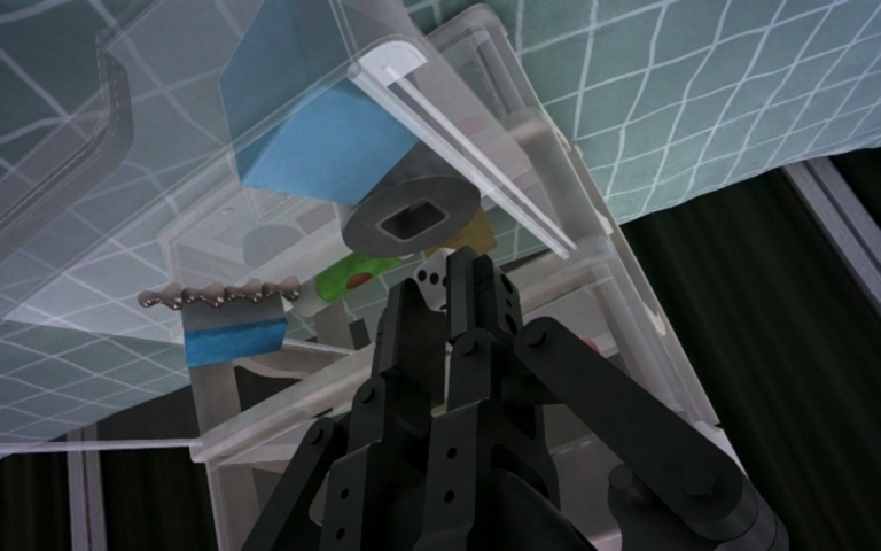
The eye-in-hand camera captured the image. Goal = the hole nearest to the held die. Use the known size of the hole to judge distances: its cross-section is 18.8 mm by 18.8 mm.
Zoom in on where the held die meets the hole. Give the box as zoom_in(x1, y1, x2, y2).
zoom_in(350, 140, 510, 300)
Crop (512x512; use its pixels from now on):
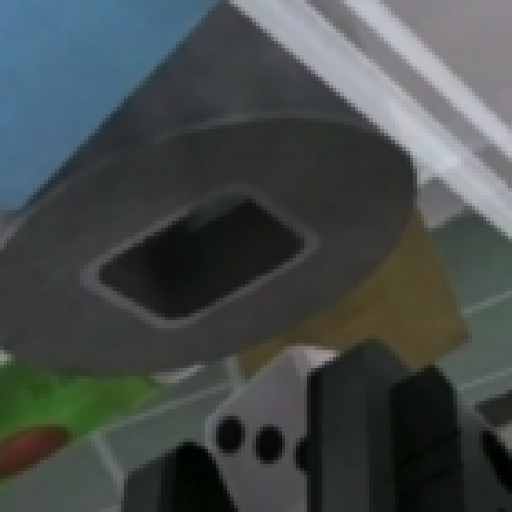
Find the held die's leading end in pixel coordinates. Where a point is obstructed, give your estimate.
[287, 388]
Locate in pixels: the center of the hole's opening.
[202, 260]
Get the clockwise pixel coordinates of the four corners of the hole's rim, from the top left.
[85, 273], [234, 186], [313, 247], [174, 325]
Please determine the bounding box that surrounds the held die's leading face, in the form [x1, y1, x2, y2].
[190, 333, 382, 437]
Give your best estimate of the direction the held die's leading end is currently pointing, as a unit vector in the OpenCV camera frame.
[-0.40, -0.82, 0.42]
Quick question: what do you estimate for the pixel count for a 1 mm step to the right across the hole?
9.3
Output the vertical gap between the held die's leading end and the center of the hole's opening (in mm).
17.8
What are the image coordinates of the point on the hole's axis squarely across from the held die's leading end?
[252, 402]
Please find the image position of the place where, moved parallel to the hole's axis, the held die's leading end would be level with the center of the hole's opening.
[236, 245]
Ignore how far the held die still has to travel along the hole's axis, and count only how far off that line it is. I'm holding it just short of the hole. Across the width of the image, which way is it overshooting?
To the right.
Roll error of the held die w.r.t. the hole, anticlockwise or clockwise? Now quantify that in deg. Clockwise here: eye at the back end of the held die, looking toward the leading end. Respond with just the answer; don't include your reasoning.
15° anticlockwise
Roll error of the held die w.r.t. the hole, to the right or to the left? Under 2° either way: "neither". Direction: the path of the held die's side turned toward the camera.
Left
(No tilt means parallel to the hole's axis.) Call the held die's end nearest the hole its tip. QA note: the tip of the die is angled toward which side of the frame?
Left
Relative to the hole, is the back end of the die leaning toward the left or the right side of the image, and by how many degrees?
Toward the right side, 6 degrees
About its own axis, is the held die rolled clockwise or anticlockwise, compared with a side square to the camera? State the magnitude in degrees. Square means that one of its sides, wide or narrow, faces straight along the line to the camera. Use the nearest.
31° anticlockwise
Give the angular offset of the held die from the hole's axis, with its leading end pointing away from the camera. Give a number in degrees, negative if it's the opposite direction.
1
